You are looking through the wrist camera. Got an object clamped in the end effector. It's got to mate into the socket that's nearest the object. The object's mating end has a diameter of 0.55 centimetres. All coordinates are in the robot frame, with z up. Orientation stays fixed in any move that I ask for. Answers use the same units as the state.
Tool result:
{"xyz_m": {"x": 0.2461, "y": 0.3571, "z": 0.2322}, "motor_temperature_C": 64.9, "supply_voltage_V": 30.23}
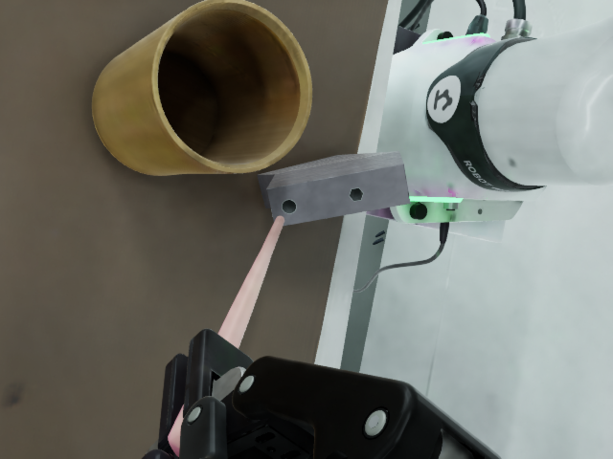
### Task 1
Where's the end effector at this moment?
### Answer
{"x": 0.2461, "y": 0.3571, "z": 0.2322}

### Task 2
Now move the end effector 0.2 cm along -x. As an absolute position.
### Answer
{"x": 0.2441, "y": 0.3571, "z": 0.2322}
